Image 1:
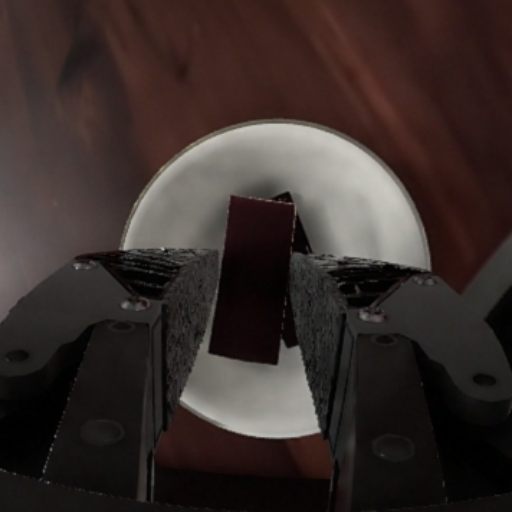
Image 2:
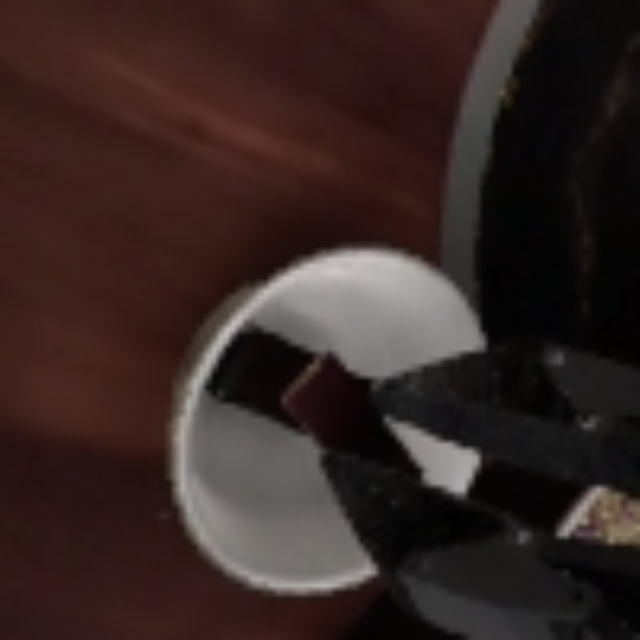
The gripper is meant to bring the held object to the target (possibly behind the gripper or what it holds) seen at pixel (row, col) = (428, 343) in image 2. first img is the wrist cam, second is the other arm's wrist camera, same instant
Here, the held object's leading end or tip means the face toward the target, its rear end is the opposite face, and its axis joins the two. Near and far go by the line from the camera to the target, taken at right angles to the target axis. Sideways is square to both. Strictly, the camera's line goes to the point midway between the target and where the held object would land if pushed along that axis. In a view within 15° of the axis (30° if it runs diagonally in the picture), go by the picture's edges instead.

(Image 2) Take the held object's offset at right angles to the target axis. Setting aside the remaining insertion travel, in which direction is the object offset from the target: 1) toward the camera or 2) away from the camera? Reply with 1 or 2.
1
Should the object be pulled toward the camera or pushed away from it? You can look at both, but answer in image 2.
pushed
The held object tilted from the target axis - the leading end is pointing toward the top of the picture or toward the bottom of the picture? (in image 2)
Down
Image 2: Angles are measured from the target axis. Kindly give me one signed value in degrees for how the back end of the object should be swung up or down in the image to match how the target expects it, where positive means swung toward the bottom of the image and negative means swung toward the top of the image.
+16°
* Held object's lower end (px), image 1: x=253, y=279
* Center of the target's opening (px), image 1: x=262, y=281
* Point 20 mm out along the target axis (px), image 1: x=247, y=285
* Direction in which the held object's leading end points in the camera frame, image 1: [0.08, 0.26, 0.96]
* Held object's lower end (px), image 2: x=353, y=437
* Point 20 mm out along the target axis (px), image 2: x=380, y=451
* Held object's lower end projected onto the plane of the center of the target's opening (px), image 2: x=339, y=428
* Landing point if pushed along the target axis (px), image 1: x=259, y=278
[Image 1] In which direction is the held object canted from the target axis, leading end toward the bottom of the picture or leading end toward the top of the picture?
Down
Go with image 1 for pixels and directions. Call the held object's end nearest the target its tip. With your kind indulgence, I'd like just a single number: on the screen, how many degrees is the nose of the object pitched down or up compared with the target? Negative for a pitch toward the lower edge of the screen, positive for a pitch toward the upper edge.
-7°
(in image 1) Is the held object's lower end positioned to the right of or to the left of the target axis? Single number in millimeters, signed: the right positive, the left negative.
-1
